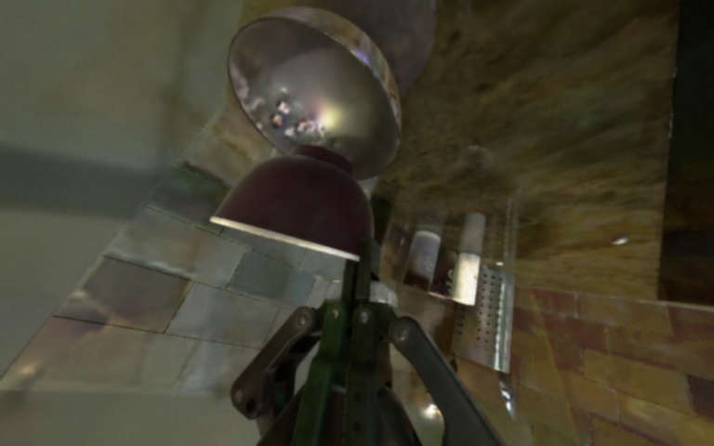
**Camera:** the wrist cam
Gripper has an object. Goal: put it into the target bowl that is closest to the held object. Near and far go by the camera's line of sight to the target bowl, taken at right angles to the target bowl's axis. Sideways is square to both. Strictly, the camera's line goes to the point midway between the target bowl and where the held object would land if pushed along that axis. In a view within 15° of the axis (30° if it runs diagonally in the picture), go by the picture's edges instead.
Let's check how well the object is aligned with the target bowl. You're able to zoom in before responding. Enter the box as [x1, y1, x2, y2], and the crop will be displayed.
[110, 0, 510, 400]
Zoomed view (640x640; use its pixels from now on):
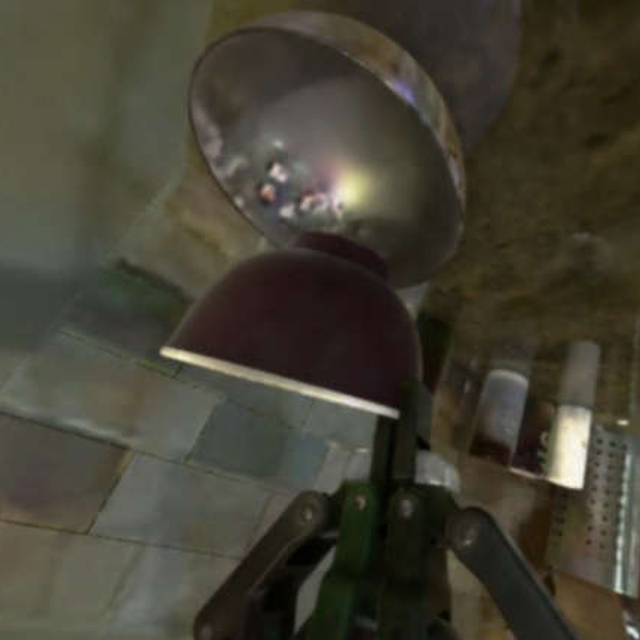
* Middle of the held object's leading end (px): (342, 261)
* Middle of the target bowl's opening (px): (328, 204)
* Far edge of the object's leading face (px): (330, 276)
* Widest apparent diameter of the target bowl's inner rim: 316 px
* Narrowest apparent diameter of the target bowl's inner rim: 192 px
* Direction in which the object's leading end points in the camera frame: [0.26, -0.95, 0.17]
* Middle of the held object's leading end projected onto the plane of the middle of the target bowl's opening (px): (350, 245)
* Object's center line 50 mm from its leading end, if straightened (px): (299, 348)
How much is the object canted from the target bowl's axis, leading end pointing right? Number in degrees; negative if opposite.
-8
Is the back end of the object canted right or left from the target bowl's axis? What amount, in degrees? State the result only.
Right, 8°
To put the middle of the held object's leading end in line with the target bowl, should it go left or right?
Left
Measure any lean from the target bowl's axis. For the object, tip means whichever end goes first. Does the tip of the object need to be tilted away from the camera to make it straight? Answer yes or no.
yes
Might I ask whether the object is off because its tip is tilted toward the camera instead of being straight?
Yes
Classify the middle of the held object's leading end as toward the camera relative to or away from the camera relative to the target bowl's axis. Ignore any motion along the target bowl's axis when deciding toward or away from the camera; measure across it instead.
Away
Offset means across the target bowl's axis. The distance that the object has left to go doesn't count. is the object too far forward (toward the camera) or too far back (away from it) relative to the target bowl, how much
too far back, 18.4 mm
